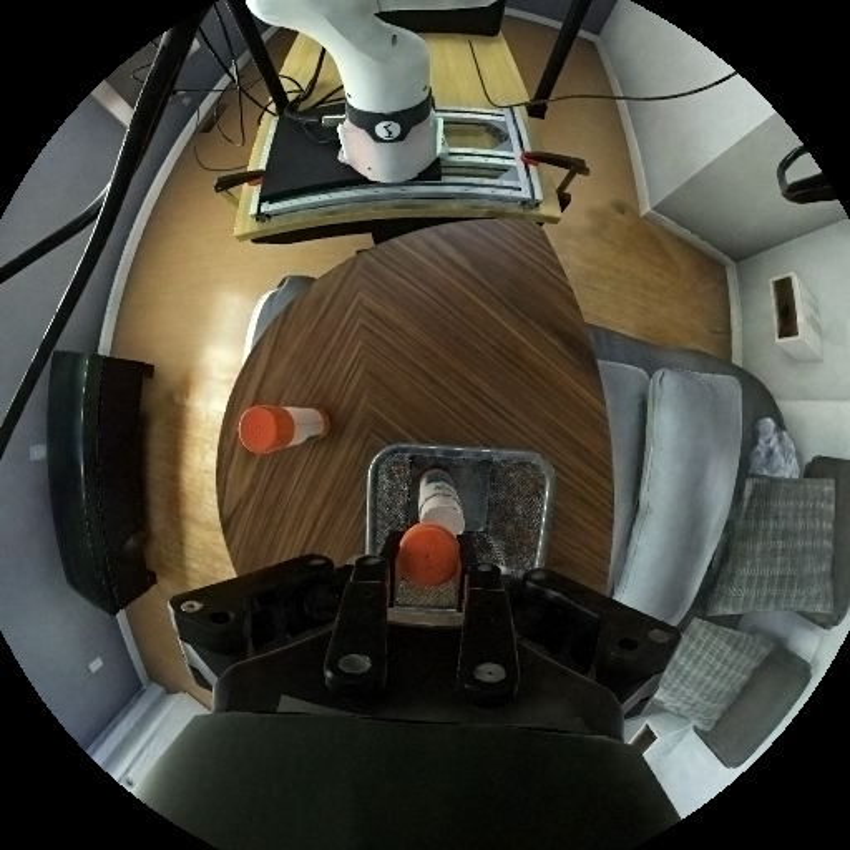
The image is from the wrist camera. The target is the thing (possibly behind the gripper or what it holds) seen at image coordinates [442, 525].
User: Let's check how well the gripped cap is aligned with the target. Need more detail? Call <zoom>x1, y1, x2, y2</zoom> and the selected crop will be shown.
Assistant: <zoom>380, 470, 550, 640</zoom>
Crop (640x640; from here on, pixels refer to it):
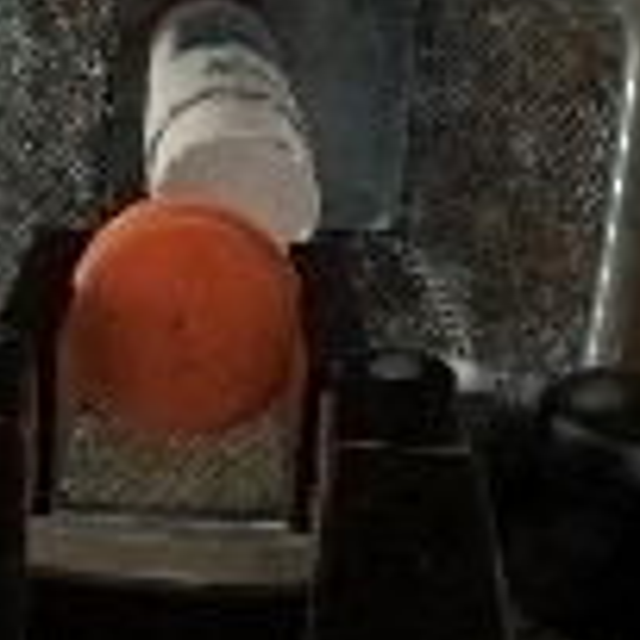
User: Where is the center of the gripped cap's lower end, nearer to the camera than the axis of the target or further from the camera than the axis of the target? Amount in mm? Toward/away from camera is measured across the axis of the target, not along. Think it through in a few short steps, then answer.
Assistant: Leading end at (182, 298), target at (236, 208)
Gap along the axis ≈ 20.0 mm
Pushed straight on, it lands at (180, 243)
Its miss has a component of 29.2 px further from the camera
Scale that way ≈ 6.3 px/mm
Offset = 29.2 / 6.3 = 4.6 mm
Answer: Further, 4.6 mm
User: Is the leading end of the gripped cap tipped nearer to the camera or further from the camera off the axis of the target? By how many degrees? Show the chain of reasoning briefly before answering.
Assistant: If it were straight, the gripped cap would be seen about 24° from end-on
It's seen about 8° from end-on
Its tail end leans 24 - 8 = 16° nearer to the camera, so its leading end points further from the camera
Answer: Further, 16 degrees
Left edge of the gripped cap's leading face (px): (76, 308)
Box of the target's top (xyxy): [153, 130, 319, 281]
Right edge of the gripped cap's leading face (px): (289, 286)
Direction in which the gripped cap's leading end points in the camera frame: [0.00, 0.25, 0.97]
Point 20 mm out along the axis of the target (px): (245, 259)
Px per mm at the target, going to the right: 6.9
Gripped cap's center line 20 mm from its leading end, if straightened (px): (185, 367)
